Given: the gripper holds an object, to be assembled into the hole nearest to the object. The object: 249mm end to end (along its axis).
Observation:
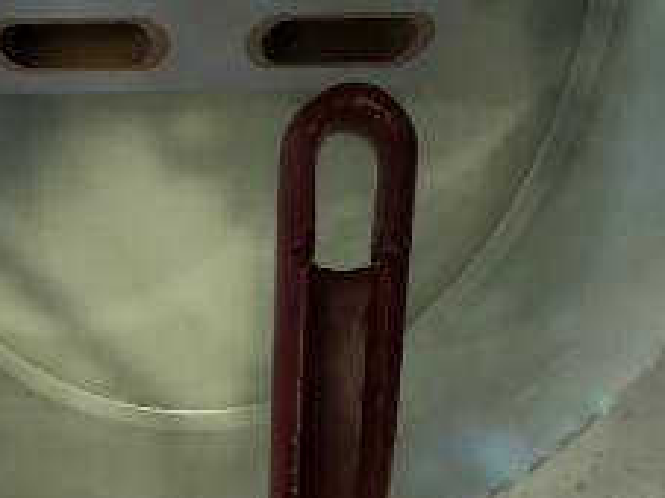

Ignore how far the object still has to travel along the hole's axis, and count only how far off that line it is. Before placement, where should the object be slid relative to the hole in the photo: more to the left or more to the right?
It should be slid more to the left.
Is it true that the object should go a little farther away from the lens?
Yes
